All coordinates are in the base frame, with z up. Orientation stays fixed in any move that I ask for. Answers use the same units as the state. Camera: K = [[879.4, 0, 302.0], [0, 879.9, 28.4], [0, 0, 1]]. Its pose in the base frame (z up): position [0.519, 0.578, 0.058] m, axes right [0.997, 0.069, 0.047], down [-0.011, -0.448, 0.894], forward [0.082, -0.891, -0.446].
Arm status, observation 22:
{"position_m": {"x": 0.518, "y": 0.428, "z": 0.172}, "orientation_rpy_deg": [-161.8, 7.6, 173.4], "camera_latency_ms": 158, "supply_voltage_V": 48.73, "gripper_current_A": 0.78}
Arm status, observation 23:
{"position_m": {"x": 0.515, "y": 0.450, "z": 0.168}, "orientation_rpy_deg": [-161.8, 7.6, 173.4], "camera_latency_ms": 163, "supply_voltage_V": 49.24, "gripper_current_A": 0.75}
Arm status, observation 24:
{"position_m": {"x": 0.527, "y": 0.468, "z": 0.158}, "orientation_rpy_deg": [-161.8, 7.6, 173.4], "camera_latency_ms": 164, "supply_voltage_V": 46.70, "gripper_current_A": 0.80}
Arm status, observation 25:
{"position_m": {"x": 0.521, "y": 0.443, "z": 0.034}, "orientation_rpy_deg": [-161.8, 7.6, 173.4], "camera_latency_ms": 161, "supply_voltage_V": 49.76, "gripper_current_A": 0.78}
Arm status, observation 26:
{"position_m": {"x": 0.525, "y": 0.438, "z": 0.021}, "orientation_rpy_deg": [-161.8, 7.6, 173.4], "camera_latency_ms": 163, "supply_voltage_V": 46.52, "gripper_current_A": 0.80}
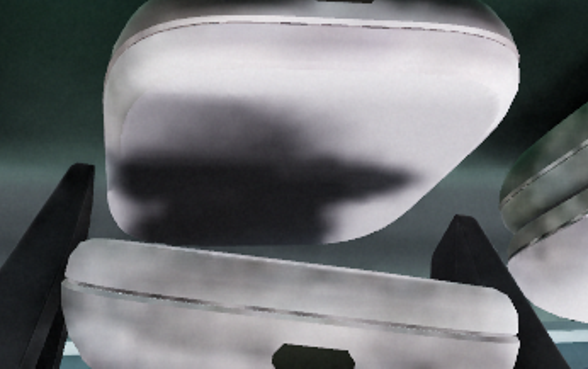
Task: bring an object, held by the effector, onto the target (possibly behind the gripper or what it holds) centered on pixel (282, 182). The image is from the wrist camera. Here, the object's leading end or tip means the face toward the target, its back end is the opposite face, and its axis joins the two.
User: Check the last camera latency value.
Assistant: 163 ms
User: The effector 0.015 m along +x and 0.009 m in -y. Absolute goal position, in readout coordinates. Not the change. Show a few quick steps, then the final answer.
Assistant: Now at {"x": 0.525, "y": 0.438, "z": 0.021}
Move by {"x": 0.015, "y": -0.009, "z": 0.000}
x: 0.525 + 0.015 = 0.540
y: 0.438 - 0.009 = 0.429
z: 0.021 + 0.000 = 0.021
So: {"x": 0.540, "y": 0.429, "z": 0.021}
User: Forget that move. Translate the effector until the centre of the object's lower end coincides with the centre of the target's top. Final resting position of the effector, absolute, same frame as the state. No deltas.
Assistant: {"x": 0.528, "y": 0.438, "z": 0.009}
